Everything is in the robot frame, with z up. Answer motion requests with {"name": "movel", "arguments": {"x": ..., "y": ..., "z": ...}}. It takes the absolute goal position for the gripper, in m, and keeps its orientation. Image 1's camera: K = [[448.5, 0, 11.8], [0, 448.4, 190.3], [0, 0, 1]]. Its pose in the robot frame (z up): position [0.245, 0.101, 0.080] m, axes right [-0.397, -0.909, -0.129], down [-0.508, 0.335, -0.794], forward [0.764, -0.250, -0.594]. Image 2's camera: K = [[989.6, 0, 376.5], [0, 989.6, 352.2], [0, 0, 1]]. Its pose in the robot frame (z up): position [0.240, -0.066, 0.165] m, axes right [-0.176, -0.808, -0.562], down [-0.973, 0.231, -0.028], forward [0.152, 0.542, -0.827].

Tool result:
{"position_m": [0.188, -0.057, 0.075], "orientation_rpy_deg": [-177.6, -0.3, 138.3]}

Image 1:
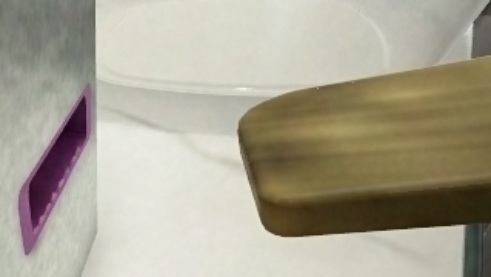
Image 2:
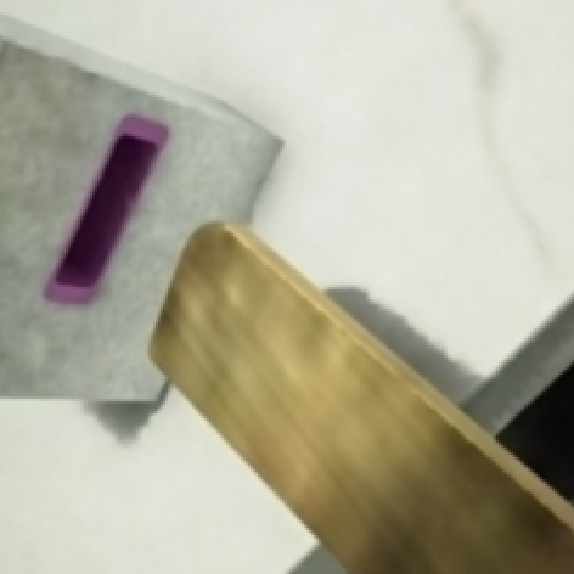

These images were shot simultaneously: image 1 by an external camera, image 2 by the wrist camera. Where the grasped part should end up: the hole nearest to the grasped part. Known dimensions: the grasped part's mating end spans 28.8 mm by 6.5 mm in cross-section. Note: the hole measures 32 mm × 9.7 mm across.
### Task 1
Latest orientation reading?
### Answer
[-177.6, -0.3, 138.3]
